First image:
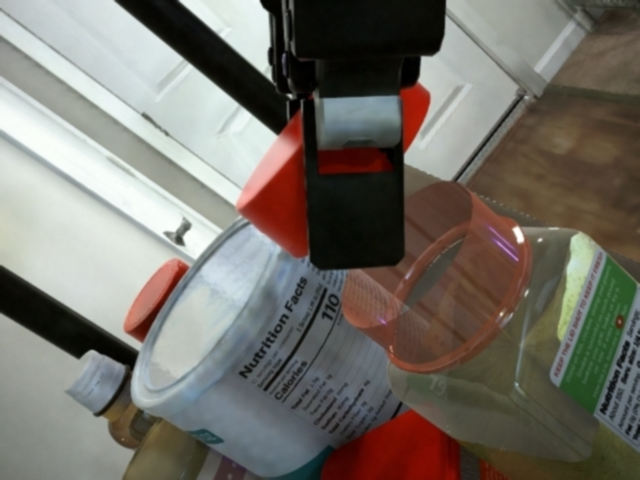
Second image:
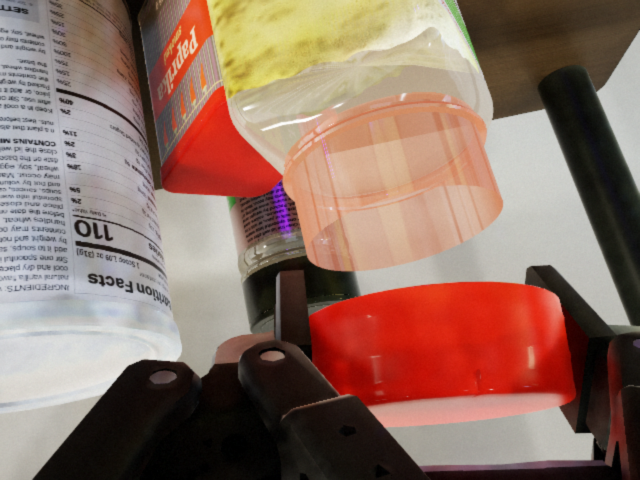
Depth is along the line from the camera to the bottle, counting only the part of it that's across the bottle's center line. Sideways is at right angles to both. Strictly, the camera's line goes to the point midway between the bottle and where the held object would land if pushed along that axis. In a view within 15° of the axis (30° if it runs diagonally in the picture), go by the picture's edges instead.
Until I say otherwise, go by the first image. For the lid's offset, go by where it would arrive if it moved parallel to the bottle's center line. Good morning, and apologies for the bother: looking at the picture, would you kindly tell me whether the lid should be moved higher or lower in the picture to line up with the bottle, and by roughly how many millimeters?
Lower, by 8 mm
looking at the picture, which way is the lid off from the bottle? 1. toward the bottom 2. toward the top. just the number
2
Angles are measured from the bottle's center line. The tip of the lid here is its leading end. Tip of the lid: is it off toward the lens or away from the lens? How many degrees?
Toward the lens, 9°
